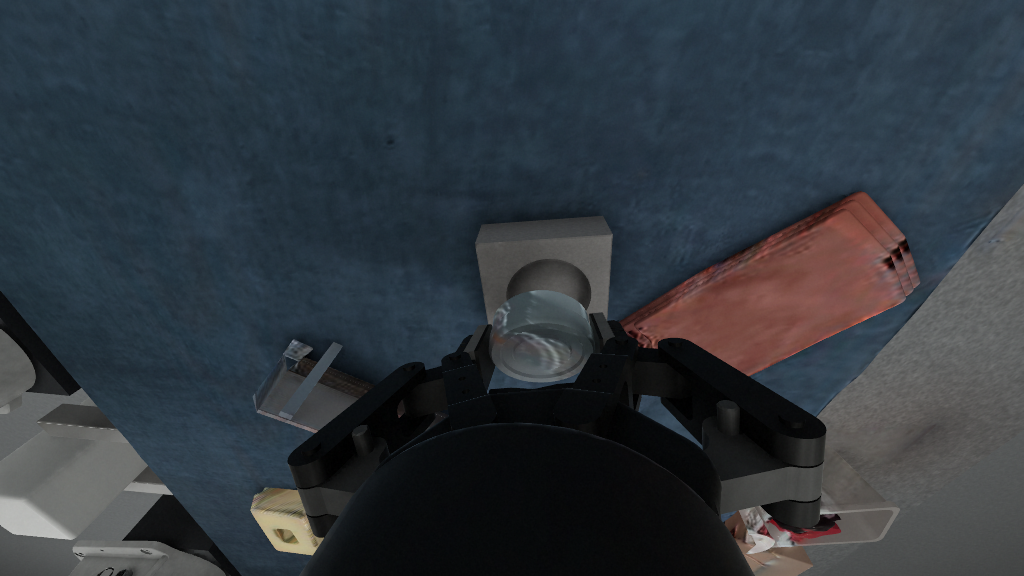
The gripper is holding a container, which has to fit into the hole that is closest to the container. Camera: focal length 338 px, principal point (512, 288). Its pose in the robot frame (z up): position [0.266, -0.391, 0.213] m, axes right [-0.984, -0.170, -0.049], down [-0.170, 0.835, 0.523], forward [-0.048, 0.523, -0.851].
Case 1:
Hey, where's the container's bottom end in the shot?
(540, 321)
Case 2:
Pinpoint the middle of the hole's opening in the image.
(548, 296)
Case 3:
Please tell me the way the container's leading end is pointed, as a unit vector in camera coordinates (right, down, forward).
[0.02, -0.69, 0.72]
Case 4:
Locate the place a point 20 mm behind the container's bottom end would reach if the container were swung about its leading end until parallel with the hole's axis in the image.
(540, 346)
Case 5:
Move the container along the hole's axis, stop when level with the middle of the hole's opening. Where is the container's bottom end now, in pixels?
(538, 289)
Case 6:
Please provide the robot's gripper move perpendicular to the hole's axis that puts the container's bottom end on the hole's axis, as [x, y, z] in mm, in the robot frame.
[-7.1, 4.5, 0.0]
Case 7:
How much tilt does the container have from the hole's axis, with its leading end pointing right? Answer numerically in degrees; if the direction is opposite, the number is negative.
-1
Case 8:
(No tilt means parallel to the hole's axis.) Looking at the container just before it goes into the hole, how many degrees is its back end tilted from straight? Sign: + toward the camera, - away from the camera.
-12°
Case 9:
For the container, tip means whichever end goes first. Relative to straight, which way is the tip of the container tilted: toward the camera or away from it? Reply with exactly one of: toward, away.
toward
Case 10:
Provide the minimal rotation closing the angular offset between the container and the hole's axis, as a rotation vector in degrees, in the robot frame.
[12, 4, 0]
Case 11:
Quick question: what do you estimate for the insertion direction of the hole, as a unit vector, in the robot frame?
[0.00, 0.00, -1.00]
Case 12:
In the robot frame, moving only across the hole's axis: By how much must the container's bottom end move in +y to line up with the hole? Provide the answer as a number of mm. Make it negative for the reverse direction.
4.5
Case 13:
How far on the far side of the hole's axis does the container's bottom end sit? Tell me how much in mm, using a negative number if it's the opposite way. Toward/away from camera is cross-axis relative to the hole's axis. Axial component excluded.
-6.2
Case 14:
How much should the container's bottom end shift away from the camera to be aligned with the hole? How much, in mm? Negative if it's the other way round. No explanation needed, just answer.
6.2
